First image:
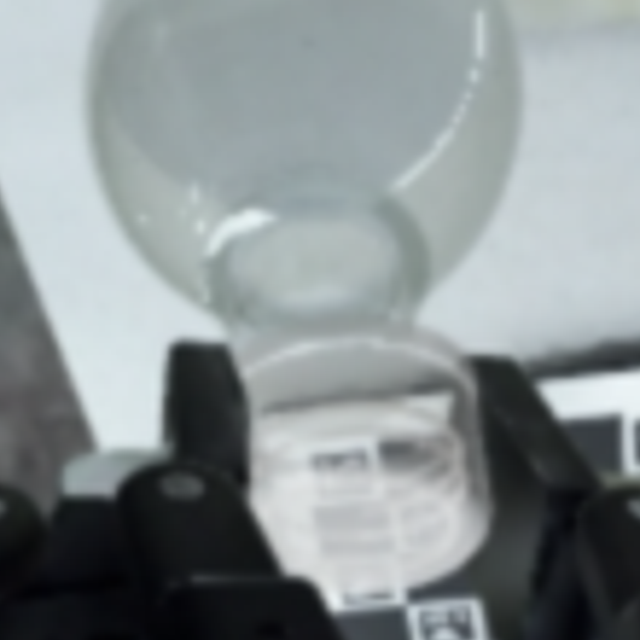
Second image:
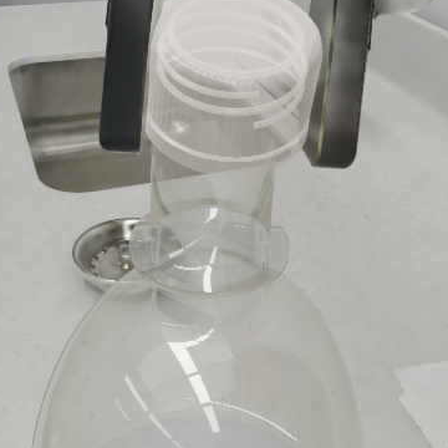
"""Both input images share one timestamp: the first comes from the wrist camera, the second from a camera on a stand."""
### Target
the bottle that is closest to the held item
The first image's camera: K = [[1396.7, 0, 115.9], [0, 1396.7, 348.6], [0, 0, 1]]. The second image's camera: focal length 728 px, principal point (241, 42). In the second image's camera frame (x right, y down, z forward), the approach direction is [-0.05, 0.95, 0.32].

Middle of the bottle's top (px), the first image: (315, 284)
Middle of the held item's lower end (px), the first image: (343, 394)
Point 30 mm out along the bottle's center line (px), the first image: (328, 422)
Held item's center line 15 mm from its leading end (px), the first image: (351, 503)
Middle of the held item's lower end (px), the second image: (225, 114)
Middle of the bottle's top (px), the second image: (210, 233)
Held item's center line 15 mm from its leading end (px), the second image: (234, 49)
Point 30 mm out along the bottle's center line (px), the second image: (216, 91)
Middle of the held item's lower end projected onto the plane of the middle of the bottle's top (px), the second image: (220, 232)
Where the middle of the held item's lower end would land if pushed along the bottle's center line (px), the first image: (330, 281)

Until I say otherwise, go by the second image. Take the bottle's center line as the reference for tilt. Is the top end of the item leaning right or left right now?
Right

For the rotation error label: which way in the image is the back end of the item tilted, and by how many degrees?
Right, 3°

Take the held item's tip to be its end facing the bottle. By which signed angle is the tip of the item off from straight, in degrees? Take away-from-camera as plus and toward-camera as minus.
+17°

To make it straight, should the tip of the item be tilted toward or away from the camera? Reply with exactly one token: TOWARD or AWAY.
TOWARD

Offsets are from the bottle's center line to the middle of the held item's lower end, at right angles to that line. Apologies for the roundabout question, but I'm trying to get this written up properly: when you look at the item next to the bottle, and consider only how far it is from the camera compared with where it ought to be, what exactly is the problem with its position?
It's too far from the camera

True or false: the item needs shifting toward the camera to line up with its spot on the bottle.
True

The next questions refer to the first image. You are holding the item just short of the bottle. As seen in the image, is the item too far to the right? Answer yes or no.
Yes

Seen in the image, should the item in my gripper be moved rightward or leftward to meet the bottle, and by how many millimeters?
Leftward, 2 mm
